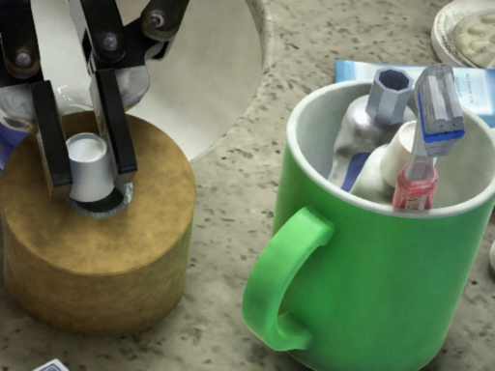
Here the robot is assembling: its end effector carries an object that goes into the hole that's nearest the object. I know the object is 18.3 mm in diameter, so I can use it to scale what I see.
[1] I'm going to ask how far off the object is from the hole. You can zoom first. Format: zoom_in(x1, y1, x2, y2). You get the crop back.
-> zoom_in(20, 120, 160, 260)
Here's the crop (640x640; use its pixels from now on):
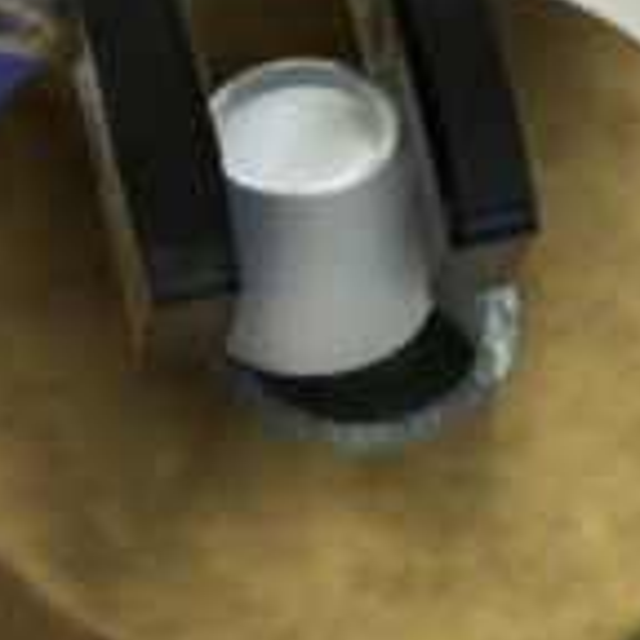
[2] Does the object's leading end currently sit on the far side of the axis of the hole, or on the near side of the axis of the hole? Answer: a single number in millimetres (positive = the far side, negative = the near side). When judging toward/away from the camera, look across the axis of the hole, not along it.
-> -0.2
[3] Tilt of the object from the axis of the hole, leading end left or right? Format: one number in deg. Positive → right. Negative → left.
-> 3
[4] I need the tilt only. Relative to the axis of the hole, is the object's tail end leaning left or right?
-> Left
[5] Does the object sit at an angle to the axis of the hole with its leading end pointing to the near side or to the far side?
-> Near side
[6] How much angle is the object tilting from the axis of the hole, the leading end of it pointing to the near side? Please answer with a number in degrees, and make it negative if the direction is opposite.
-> 13
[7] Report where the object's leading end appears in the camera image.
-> [315, 295]
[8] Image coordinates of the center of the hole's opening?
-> [359, 315]
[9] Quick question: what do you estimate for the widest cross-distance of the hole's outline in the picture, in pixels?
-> 256 px
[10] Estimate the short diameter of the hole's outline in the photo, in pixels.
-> 213 px
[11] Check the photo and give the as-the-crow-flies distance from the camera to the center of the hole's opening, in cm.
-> 46.5 cm
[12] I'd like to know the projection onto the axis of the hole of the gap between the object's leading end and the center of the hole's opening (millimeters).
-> 3.2 mm
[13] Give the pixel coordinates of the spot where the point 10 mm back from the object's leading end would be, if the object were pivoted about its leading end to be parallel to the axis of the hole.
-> [315, 225]
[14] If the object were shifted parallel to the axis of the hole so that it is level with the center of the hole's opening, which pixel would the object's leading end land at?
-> [315, 317]
